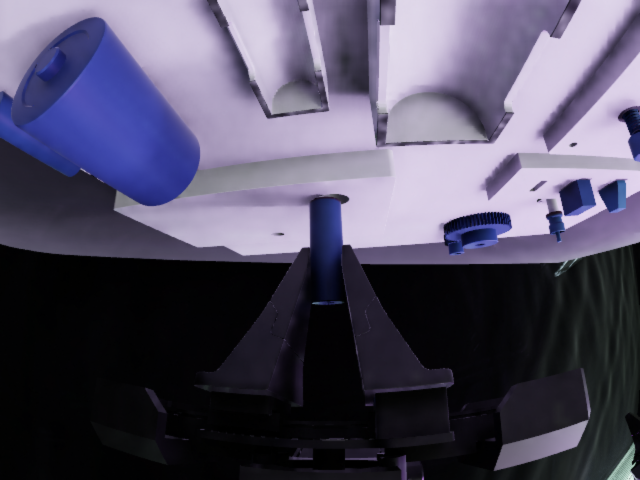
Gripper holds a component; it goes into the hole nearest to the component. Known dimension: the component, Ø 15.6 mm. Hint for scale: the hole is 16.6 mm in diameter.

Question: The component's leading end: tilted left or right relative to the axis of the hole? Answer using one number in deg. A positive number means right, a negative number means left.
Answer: 1
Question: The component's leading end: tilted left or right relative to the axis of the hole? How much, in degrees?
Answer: 1 degree right
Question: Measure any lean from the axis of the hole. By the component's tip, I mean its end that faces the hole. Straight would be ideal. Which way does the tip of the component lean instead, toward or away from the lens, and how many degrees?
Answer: Away from the lens, 4°
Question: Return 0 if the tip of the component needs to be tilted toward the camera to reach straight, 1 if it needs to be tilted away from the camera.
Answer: 0
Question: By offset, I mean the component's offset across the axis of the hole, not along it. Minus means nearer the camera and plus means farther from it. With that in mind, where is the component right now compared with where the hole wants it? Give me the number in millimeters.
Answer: -2.6 mm
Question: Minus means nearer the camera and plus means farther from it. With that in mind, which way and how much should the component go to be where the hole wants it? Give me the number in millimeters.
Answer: +2.6 mm
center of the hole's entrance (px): (332, 200)
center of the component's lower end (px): (325, 202)
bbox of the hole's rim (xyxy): [315, 194, 349, 205]
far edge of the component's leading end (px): (325, 208)
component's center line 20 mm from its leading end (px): (326, 241)
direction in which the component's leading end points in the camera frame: [-0.03, -0.96, 0.29]
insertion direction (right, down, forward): [-0.04, -0.97, 0.23]
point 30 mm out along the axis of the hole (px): (335, 259)
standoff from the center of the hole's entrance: 1.9 mm
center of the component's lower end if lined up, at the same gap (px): (332, 203)
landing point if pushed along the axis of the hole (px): (324, 198)
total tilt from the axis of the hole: 4 degrees
